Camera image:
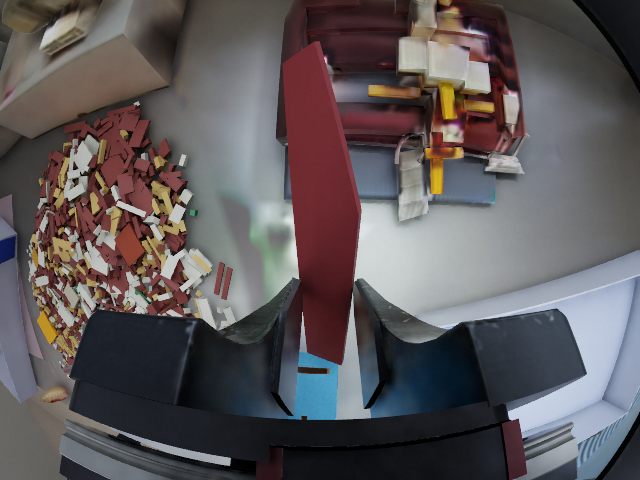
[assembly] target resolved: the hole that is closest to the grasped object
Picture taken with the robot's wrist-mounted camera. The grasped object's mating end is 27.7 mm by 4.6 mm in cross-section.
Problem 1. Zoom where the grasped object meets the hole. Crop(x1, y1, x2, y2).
crop(210, 210, 390, 390)
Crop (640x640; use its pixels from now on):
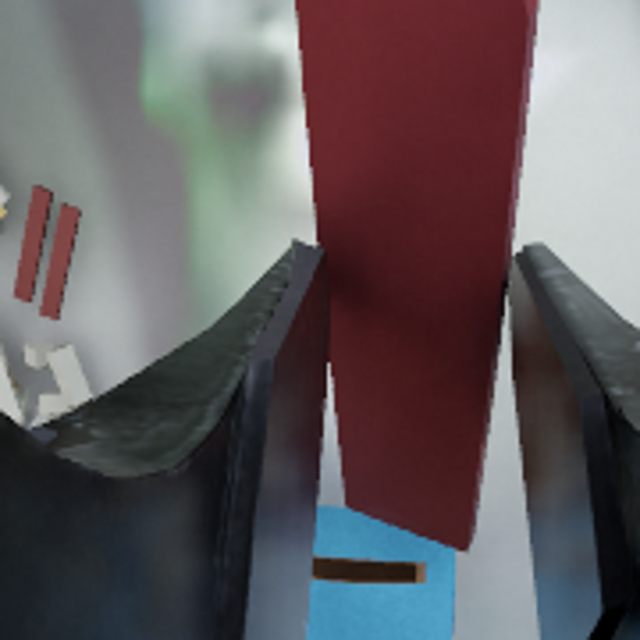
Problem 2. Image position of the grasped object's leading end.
(409, 523)
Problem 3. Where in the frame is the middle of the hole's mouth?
(353, 570)
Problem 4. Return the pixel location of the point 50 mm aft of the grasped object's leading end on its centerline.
(407, 395)
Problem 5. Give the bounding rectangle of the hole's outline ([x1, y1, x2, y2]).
[290, 556, 417, 582]
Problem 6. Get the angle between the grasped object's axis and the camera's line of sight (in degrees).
26 degrees
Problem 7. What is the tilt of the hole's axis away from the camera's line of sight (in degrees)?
30 degrees
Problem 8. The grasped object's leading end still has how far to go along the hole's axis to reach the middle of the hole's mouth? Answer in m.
0.0277 m
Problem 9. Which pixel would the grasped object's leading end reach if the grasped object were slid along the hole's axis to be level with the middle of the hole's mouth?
(408, 587)
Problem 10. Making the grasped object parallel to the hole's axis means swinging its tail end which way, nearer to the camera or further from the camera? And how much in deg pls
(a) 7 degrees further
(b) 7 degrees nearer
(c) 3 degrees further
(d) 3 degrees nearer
a
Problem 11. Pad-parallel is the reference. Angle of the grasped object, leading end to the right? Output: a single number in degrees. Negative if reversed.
0
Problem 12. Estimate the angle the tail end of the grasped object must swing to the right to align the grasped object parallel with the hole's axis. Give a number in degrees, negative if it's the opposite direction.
1
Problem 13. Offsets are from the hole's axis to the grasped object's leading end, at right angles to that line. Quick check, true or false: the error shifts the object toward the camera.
True
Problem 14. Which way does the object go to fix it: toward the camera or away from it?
Away from the camera, 4.9 mm.
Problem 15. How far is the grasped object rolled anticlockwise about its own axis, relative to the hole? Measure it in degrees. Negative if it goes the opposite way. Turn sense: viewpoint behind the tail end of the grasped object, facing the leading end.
-20
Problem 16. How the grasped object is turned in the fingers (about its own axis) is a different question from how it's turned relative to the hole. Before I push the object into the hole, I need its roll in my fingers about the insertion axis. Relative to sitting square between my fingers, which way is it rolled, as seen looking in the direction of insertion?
Clockwise
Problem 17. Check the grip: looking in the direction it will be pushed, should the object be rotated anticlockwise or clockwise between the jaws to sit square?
It should be rotated anticlockwise between the jaws.
